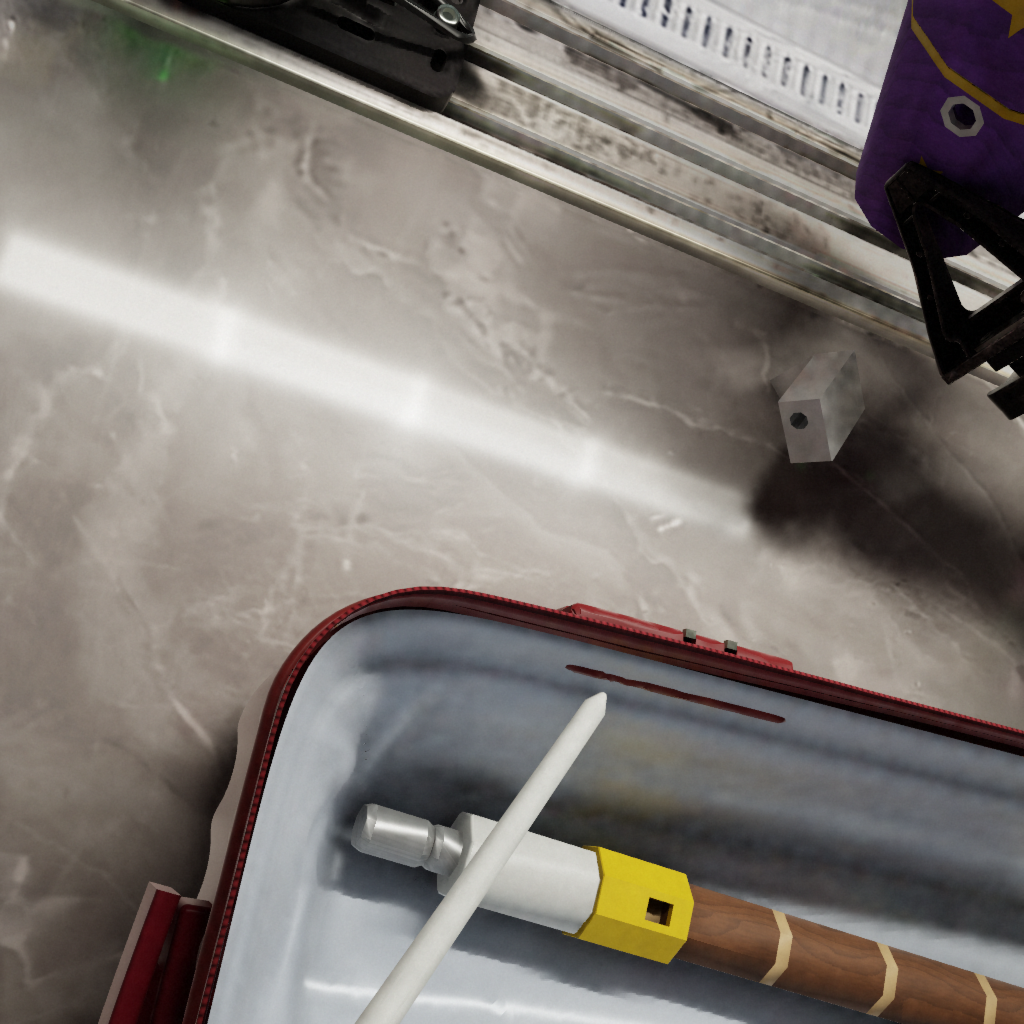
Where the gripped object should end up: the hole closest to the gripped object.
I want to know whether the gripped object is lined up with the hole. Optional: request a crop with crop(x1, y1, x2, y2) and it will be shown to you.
crop(410, 280, 960, 830)
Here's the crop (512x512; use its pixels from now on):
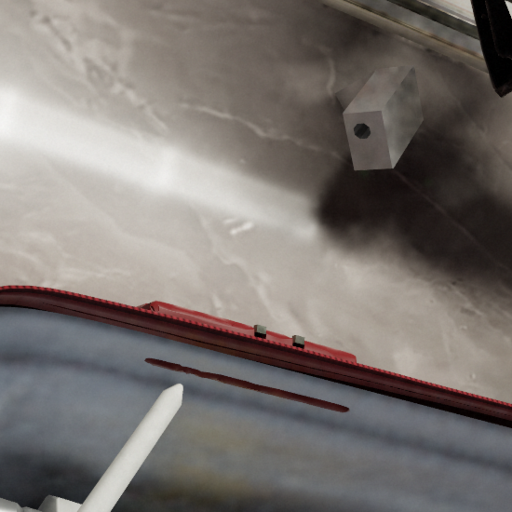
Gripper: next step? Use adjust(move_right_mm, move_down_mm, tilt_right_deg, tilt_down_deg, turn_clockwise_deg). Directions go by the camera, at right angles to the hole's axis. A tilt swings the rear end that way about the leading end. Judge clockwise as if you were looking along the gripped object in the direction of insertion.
adjust(-3.0, 5.7, -5, 10, 0)
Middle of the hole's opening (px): [362, 131]
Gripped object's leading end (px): [179, 386]
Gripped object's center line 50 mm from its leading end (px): [108, 490]
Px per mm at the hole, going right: 2.5
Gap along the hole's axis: 184 mm
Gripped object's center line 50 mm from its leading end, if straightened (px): [90, 511]
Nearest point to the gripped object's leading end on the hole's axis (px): [169, 398]
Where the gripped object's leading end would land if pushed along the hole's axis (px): [371, 120]
